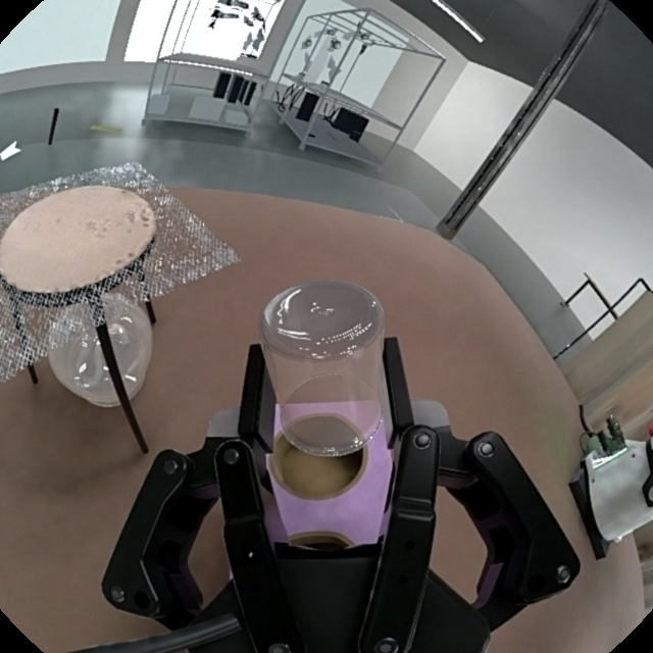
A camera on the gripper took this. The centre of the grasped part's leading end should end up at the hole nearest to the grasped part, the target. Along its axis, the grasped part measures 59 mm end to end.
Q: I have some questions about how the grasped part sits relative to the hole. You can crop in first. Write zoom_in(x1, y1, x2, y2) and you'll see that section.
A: zoom_in(180, 310, 490, 620)
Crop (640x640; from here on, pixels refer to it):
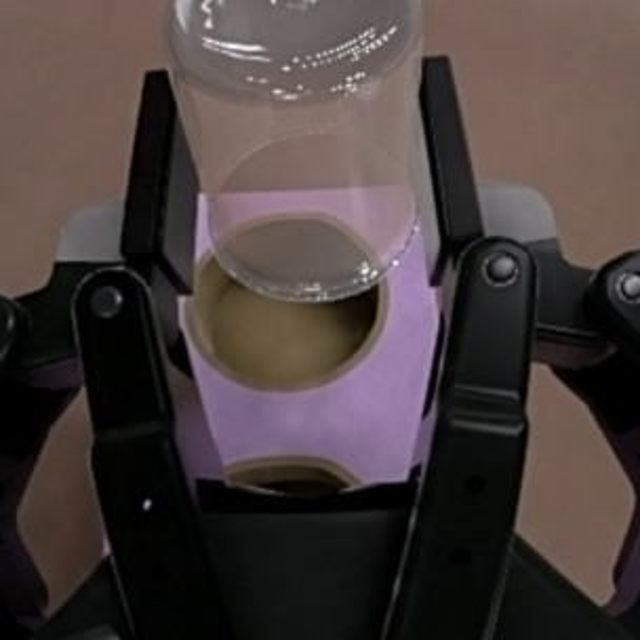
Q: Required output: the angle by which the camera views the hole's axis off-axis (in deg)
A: 27 degrees
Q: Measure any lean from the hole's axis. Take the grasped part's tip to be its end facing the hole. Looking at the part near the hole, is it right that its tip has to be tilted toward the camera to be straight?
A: No
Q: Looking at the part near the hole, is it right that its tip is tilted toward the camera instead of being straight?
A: Yes
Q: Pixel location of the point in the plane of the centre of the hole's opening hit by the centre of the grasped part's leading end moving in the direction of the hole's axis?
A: (323, 275)
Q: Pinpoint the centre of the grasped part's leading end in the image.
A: (313, 206)
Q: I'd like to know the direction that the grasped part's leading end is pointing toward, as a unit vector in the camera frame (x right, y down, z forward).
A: [0.08, 0.79, 0.60]
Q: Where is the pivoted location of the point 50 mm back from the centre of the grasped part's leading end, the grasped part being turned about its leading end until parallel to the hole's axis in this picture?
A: (289, 38)
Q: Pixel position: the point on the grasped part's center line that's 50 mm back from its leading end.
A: (293, 32)
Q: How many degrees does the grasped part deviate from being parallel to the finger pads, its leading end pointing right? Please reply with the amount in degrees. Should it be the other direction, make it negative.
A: 0
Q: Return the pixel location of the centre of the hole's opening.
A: (286, 294)
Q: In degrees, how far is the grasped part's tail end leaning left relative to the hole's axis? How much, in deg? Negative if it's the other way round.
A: -1
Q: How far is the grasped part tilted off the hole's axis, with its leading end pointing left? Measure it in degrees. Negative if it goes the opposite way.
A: 1
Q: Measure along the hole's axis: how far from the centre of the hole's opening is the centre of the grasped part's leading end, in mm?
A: 34.1 mm
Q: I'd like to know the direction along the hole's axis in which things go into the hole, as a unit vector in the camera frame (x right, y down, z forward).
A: [0.09, 0.77, 0.63]
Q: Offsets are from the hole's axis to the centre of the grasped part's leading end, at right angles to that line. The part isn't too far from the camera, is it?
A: Yes, it is.
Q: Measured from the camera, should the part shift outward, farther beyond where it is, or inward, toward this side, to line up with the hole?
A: Inward
